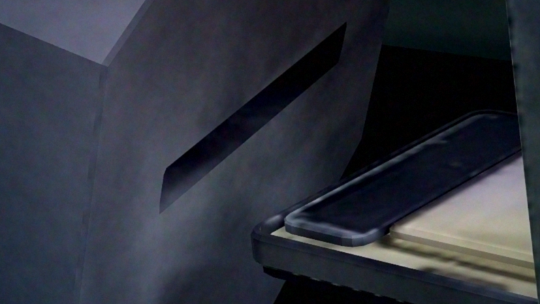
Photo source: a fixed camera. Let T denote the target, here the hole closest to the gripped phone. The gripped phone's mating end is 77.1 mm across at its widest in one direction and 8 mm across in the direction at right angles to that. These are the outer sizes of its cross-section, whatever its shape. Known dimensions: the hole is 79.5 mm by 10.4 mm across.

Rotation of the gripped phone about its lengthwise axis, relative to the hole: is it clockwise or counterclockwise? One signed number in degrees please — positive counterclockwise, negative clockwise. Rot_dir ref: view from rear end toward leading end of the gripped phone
-1

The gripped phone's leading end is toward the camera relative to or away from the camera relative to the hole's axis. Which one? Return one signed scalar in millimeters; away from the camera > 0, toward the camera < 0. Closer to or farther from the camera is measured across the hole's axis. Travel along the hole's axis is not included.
5

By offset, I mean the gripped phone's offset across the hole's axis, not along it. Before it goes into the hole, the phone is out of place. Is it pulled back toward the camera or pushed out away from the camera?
Pushed out

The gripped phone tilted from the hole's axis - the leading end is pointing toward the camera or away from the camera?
Away

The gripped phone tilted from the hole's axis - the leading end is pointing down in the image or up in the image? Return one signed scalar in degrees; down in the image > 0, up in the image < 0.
9

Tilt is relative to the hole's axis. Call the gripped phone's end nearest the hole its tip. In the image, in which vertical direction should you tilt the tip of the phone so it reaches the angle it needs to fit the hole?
Up

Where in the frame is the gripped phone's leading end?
(368, 182)

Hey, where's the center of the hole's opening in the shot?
(260, 110)

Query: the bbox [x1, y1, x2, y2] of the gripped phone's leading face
[244, 109, 475, 261]

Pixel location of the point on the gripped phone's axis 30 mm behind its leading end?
(493, 207)

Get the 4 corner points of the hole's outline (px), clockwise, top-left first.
(164, 169), (347, 20), (339, 61), (157, 216)

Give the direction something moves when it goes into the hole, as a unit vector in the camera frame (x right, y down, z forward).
[-0.87, -0.36, 0.35]

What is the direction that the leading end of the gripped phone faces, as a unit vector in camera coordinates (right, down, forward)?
[-0.73, -0.14, 0.67]

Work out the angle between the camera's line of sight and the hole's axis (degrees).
70°

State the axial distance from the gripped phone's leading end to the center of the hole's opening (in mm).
25 mm

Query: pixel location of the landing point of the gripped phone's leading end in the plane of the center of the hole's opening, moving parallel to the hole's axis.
(258, 137)
